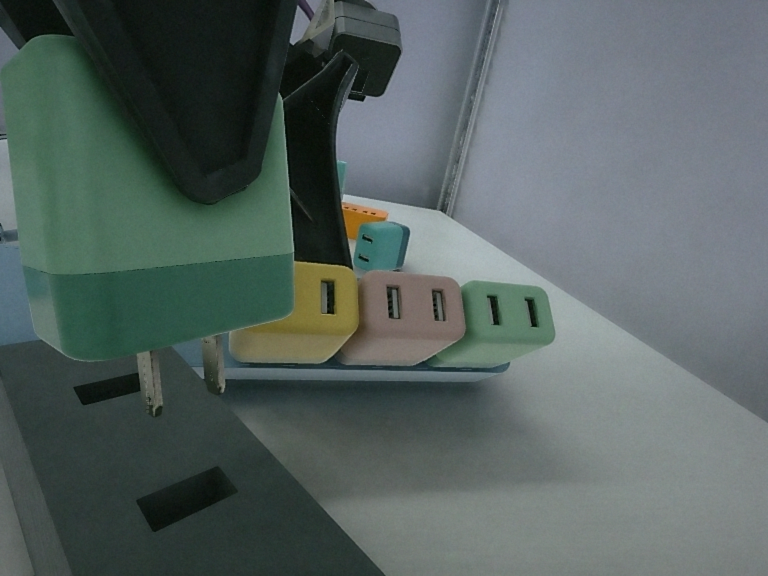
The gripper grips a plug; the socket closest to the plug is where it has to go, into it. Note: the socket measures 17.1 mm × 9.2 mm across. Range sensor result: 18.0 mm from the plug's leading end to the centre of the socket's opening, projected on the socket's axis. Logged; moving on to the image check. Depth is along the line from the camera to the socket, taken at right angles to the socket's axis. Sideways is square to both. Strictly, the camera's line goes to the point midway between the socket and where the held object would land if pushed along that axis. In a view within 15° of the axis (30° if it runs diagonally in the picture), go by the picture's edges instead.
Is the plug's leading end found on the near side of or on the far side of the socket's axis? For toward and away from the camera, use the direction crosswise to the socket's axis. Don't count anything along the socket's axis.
far side
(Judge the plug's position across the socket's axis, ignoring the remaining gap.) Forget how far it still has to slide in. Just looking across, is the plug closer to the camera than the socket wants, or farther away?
farther away
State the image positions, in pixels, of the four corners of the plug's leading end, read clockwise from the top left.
[143, 412], [212, 389], [225, 395], [155, 420]
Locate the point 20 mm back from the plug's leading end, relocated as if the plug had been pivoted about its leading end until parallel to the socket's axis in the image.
[192, 313]
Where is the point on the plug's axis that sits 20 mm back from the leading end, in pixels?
[177, 306]
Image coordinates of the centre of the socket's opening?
[189, 495]
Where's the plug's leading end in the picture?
[186, 403]
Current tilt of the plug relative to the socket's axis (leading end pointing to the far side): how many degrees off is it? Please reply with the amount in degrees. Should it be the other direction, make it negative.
-12
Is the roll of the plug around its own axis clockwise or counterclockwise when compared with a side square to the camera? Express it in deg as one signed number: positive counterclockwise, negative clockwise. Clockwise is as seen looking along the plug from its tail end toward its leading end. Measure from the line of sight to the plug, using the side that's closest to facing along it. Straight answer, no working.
24
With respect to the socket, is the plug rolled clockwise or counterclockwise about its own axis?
counterclockwise
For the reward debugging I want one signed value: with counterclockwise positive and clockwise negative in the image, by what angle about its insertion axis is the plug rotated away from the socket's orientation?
3°
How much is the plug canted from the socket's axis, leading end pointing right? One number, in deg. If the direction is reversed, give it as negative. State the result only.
8
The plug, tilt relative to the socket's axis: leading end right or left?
right
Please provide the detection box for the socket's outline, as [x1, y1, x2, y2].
[135, 465, 238, 532]
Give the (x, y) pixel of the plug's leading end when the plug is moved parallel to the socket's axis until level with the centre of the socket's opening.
[181, 474]
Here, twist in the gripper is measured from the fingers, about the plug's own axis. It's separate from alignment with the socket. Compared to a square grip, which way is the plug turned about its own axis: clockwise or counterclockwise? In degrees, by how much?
9 deg counterclockwise
